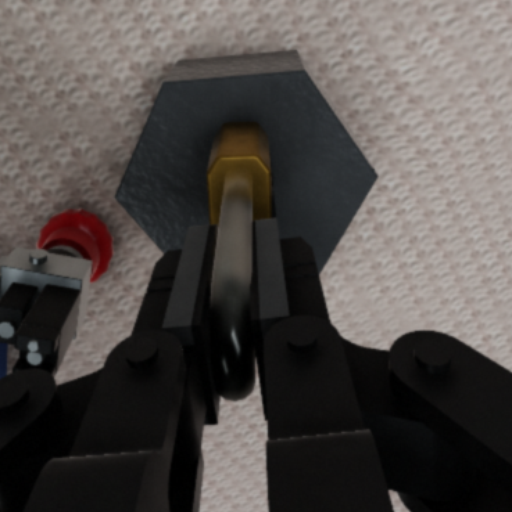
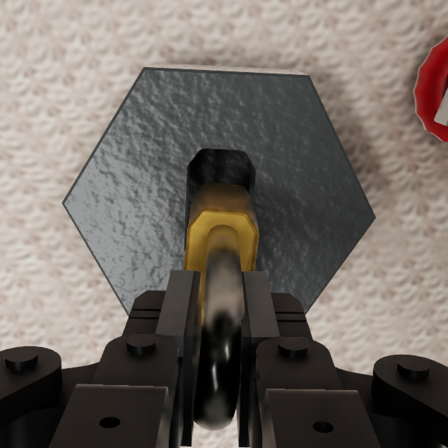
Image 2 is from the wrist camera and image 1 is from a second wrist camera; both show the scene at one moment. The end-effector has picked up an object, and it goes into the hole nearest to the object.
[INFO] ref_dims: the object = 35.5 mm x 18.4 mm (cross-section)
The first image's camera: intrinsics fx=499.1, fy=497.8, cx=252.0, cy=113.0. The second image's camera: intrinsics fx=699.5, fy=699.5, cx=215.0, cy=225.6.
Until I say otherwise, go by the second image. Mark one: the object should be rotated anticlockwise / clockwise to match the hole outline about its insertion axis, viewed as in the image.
anticlockwise

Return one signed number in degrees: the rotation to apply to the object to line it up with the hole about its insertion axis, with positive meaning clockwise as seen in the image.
-3

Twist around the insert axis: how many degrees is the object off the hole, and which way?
3°, clockwise

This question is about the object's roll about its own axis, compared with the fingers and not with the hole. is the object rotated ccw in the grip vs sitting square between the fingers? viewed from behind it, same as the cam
no

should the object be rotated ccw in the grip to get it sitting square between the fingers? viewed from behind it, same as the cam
yes

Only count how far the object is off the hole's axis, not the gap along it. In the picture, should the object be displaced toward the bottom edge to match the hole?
No

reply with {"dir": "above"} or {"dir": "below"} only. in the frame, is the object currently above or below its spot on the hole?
{"dir": "below"}
